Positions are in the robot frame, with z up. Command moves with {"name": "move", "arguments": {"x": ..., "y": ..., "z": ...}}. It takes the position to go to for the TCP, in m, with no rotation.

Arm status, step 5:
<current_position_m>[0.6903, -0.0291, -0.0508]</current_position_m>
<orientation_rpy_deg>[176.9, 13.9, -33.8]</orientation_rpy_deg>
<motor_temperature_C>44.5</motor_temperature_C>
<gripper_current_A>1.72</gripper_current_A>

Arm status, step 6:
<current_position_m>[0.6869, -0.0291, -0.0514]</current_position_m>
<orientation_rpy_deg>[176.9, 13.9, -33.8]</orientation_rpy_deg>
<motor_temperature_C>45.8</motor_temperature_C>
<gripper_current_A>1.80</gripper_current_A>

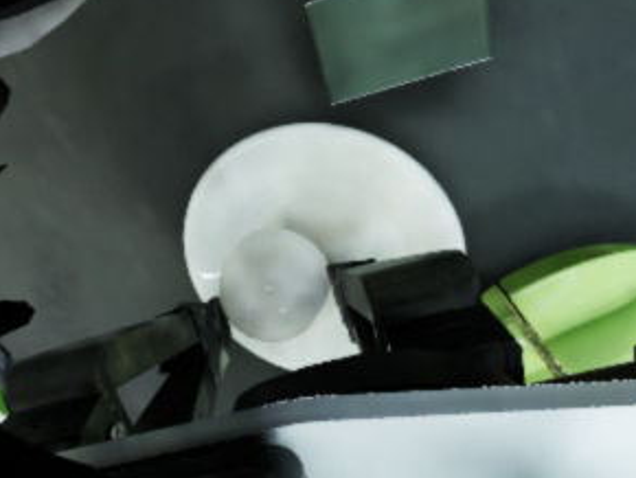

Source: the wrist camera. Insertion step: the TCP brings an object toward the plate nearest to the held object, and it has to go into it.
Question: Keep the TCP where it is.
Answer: {"name": "move", "arguments": {"x": 0.6869, "y": -0.0291, "z": -0.0514}}

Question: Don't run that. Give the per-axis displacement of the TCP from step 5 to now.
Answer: [-0.0034, 0.0000, -0.0006]

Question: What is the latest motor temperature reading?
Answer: 45.8 C

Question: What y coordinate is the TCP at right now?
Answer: -0.0291 m
